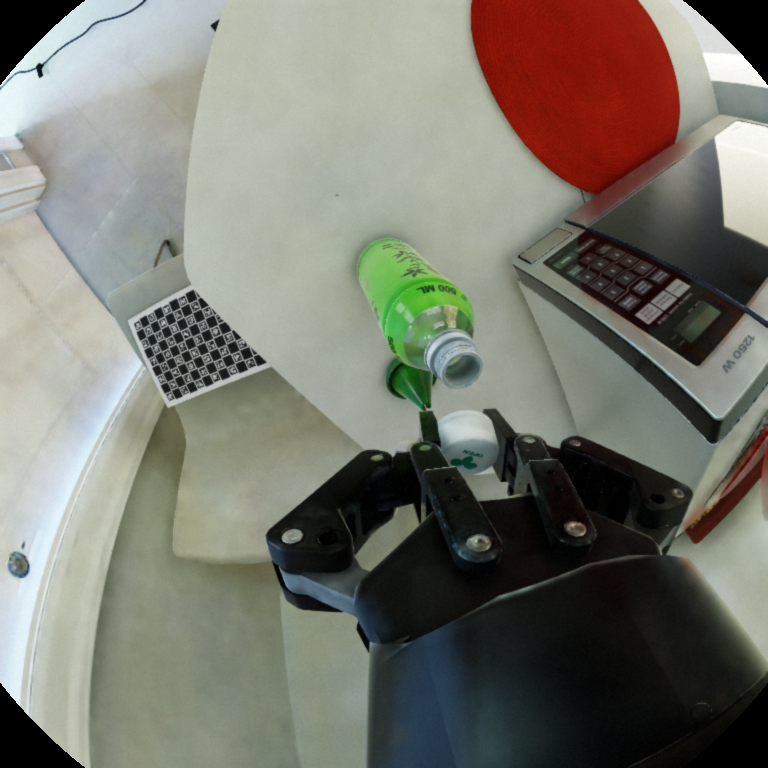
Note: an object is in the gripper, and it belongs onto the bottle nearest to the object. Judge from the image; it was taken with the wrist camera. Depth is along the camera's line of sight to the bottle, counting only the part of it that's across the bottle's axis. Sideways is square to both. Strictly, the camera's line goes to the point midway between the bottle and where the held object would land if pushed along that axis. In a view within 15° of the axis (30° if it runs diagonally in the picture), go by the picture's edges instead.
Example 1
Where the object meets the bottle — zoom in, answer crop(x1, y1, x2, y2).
crop(380, 280, 560, 460)
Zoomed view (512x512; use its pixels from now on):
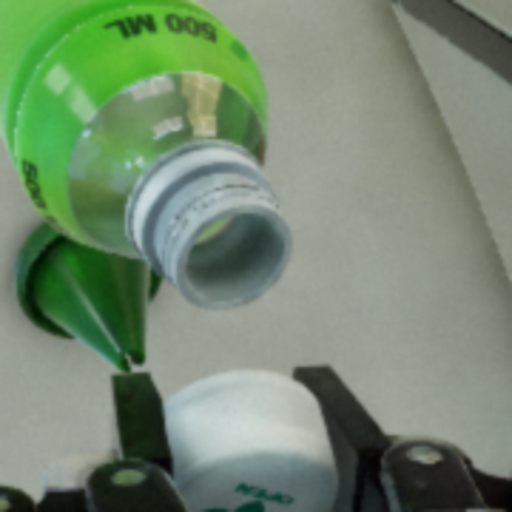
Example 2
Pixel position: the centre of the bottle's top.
(235, 259)
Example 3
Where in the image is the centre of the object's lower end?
(234, 429)
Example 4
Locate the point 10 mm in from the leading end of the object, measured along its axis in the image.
(243, 475)
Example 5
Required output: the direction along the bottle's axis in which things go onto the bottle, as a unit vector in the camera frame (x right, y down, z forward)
[-0.20, -0.58, 0.79]
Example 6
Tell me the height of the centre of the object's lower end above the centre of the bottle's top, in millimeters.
37
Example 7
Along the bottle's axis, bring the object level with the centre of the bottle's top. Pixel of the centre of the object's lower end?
(164, 300)
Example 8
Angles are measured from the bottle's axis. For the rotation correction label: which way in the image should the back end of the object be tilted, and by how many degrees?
Right, 12°
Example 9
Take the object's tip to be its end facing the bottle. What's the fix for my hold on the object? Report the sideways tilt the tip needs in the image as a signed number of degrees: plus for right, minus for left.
-12°
